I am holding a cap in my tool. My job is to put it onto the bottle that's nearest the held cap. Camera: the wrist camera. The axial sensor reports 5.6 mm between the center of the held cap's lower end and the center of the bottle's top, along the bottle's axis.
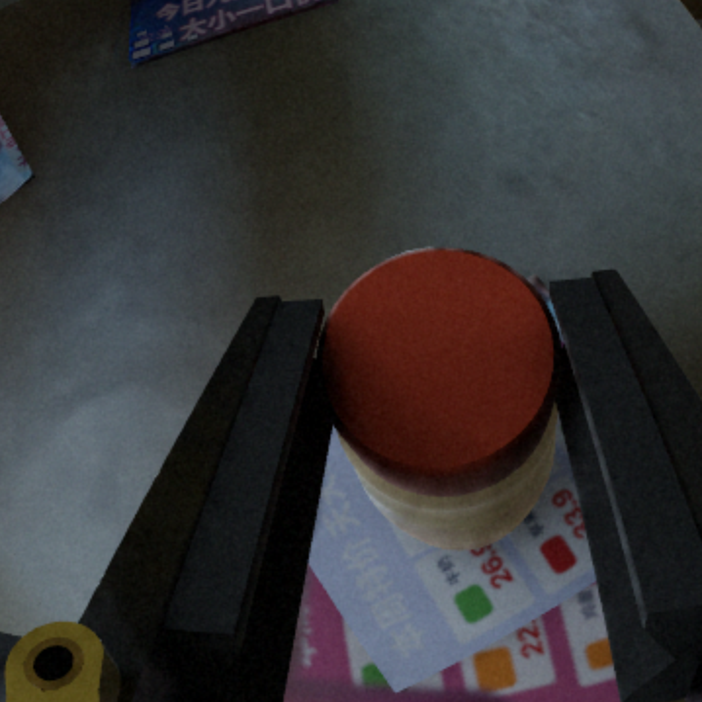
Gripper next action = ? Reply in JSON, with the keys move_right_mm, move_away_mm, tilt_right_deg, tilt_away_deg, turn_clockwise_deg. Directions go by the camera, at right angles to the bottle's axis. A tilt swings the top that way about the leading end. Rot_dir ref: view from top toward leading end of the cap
{"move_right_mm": -0.3, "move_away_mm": 18.0, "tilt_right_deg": 0, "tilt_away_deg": 4, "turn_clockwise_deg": 0}
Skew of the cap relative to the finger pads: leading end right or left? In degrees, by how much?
1° right
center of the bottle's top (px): [429, 320]
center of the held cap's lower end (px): [444, 390]
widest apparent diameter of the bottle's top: 176 px
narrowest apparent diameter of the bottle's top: 154 px
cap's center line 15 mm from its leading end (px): [439, 363]
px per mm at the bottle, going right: 4.9
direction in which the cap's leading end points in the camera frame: [0.13, 0.52, 0.84]
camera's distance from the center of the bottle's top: 14.3 cm
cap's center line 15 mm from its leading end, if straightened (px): [438, 357]
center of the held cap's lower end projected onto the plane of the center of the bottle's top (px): [446, 401]
